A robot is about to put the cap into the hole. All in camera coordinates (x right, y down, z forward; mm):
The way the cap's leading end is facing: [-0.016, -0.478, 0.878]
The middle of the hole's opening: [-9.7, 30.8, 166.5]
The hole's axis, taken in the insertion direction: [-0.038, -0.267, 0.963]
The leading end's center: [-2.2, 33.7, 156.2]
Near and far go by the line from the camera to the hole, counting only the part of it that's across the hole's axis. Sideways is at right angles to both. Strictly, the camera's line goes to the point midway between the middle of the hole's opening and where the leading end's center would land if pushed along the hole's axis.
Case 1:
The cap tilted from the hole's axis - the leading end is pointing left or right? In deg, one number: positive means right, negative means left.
1.1

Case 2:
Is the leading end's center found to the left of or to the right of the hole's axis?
right

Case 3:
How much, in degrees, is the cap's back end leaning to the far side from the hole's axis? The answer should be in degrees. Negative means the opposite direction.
13.1
